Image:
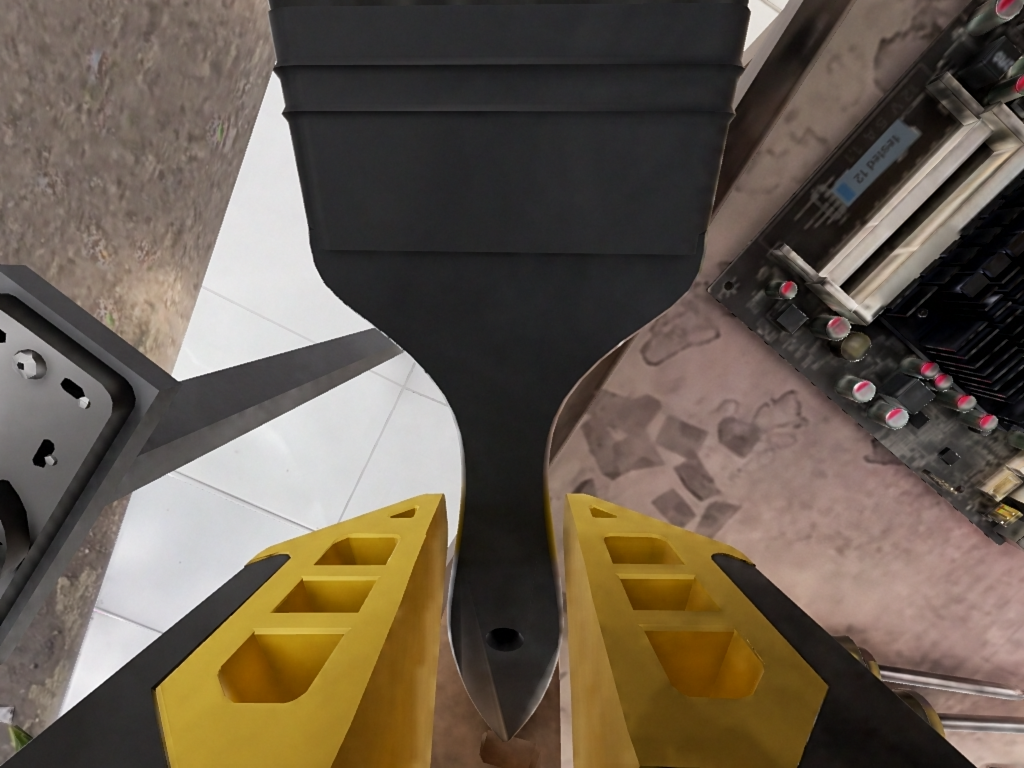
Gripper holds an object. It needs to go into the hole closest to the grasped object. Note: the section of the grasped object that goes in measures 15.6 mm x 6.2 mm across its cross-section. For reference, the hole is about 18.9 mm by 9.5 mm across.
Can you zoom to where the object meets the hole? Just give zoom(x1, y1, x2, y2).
zoom(340, 518, 590, 768)
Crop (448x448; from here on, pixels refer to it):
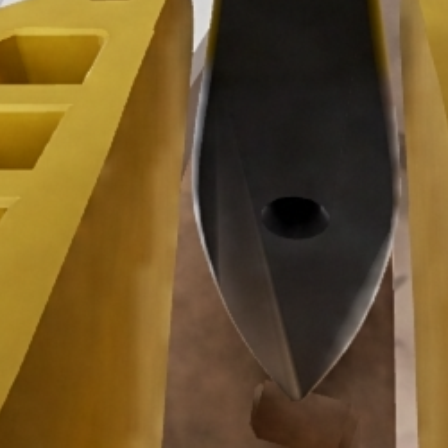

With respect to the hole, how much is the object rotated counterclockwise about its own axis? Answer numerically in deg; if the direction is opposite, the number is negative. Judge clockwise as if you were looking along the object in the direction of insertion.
4

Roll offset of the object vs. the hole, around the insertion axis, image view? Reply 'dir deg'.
ccw 4

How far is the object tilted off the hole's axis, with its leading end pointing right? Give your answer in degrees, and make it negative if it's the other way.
8

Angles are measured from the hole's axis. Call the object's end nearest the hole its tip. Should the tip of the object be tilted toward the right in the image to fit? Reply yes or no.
no

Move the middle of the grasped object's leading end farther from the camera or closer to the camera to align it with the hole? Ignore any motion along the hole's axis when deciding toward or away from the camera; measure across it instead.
Closer

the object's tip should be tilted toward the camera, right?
yes

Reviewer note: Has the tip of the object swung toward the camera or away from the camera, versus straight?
The tip has swung 14° away from the camera.
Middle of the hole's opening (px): (305, 420)
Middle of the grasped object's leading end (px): (296, 386)
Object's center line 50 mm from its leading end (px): (296, 202)
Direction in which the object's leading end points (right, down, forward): [-0.01, 0.90, 0.43]
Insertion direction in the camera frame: [-0.22, 0.94, 0.25]
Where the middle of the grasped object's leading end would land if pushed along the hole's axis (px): (294, 392)
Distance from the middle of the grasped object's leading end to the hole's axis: 4.7 mm
